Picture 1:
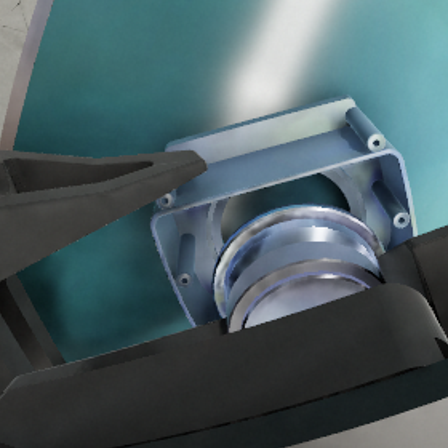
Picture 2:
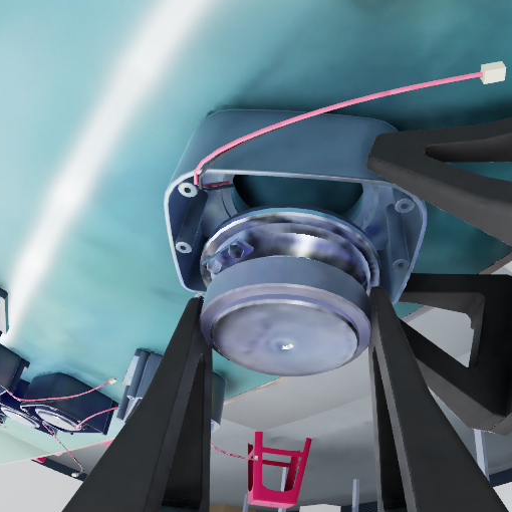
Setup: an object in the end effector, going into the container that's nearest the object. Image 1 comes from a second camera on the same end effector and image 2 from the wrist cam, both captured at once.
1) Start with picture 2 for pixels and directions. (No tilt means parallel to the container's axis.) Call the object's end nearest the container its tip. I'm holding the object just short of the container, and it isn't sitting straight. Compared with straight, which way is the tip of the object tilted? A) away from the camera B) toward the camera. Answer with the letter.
A

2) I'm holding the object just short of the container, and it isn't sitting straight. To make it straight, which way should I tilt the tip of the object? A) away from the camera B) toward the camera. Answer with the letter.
B
